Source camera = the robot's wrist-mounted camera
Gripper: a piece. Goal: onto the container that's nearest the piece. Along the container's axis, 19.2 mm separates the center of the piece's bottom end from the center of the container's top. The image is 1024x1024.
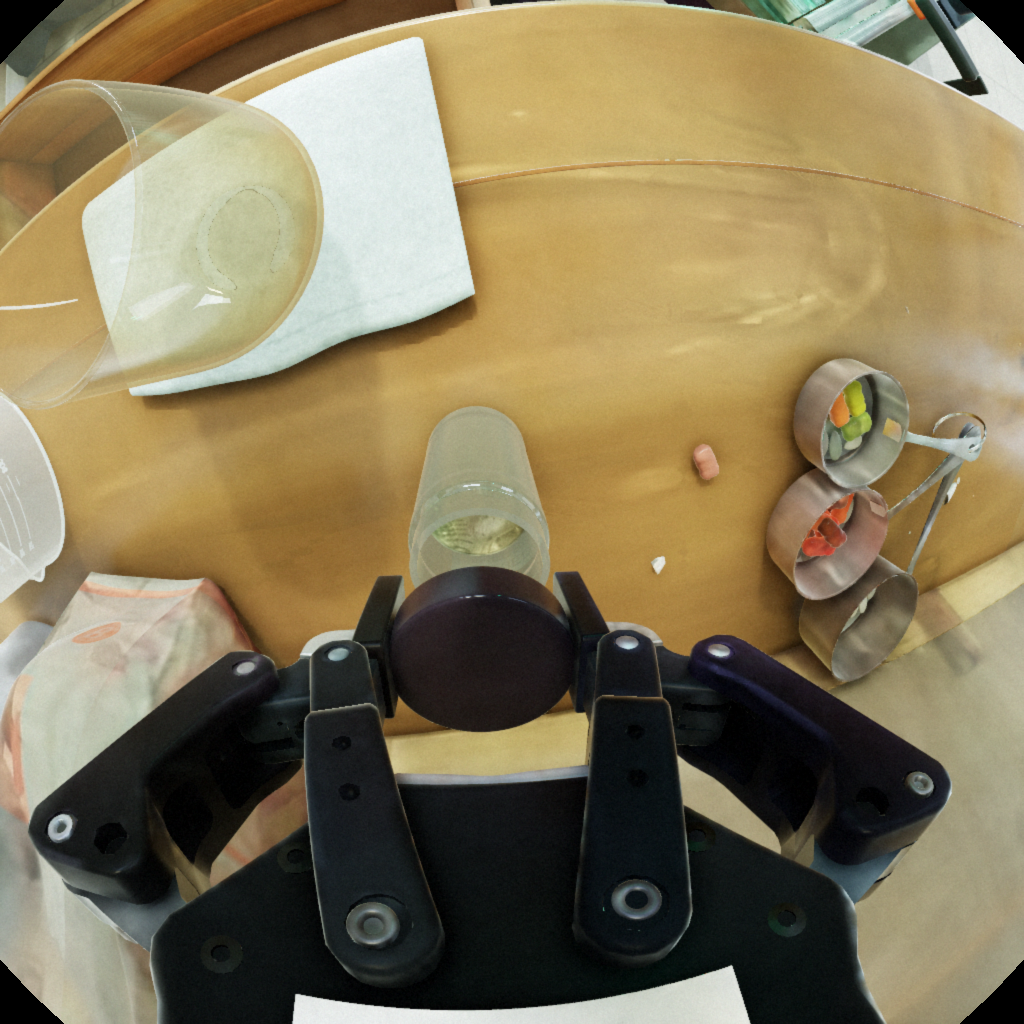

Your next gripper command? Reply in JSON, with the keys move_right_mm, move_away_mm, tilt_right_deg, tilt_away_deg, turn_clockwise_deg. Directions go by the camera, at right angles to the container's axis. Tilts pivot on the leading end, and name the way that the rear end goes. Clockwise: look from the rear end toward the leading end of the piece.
{"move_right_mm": 0.4, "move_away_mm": -8.0, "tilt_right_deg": 0, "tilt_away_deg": 5, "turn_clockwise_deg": 0}
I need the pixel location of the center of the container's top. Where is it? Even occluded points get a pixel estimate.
[479, 569]
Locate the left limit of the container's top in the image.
[409, 571]
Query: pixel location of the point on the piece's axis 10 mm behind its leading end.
[482, 668]
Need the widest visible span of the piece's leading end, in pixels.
176 px
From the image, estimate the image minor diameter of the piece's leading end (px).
135 px
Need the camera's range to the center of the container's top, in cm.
12.8 cm
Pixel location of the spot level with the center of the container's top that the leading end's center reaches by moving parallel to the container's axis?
[479, 592]
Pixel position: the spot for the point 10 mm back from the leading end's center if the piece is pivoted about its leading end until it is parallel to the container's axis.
[482, 670]
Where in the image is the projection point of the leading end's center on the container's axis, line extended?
[481, 617]
